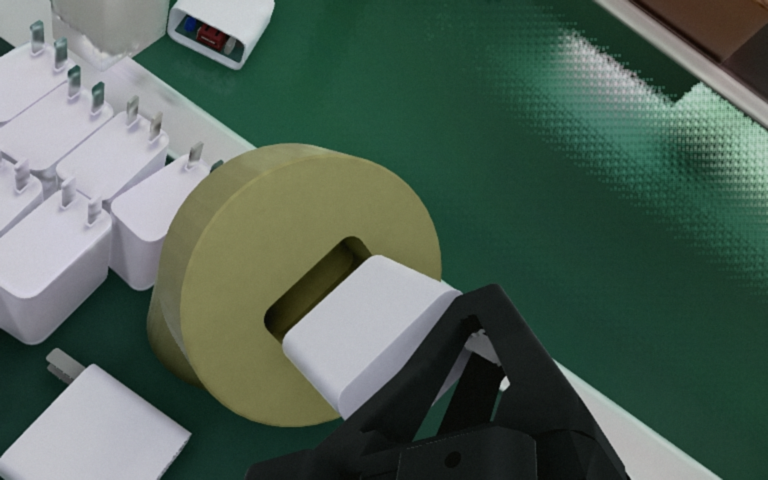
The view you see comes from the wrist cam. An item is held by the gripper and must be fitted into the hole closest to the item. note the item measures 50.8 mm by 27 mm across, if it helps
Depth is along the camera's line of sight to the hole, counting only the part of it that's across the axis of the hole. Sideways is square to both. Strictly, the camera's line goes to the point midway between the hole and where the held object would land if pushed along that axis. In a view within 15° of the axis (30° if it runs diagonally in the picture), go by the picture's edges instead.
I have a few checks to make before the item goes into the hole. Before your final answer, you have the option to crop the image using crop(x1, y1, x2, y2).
crop(160, 80, 560, 480)
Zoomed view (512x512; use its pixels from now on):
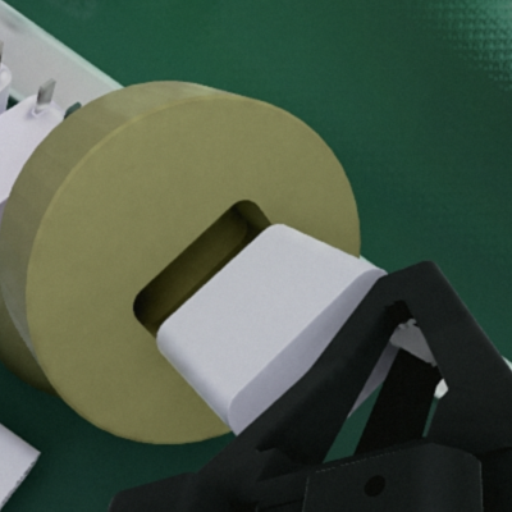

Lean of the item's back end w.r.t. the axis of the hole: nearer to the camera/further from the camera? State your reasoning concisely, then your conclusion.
If it were straight, the item would be seen about 35° from end-on
It's seen about 30° from end-on
Its back end leans 35 - 30 = 5° nearer to the camera, so its leading end points further from the camera
Answer: Nearer

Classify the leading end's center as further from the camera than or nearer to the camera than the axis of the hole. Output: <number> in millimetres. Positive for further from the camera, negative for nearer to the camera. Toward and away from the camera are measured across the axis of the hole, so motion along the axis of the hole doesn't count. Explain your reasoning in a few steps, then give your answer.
Leading end at (242, 307), hole at (212, 277)
Gap along the axis ≈ 27.7 mm
Pushed straight in, it lands at (202, 277)
Its miss has a component of 8.0 px nearer to the camera
Scale that way ≈ 2.7 px/mm
Offset = 8.0 / 2.7 = 3.0 mm
Answer: -3.0

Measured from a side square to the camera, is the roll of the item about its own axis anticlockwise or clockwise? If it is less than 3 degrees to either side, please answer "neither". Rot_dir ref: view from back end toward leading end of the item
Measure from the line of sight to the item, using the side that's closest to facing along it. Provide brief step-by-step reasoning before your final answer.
Across its leading end, its midline runs from (175, 369) to (305, 247)
Square to the camera, that would run from (189, 380) to (294, 235)
So it's rolled about 13° clockwise
Answer: Clockwise

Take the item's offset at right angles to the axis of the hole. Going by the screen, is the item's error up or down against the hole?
The error is down on the screen.

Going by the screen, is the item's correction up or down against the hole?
The correction is up on the screen.

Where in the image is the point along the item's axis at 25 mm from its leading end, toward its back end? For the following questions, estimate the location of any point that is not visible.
(280, 335)

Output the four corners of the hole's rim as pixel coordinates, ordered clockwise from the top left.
(124, 305), (247, 191), (291, 251), (177, 362)

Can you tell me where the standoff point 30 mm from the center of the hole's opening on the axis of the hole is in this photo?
(256, 309)

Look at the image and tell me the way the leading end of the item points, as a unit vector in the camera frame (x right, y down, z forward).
[-0.45, -0.18, 0.88]

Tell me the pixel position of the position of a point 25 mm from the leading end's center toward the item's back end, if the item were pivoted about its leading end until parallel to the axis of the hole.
(286, 339)

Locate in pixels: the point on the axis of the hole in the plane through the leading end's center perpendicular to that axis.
(253, 306)
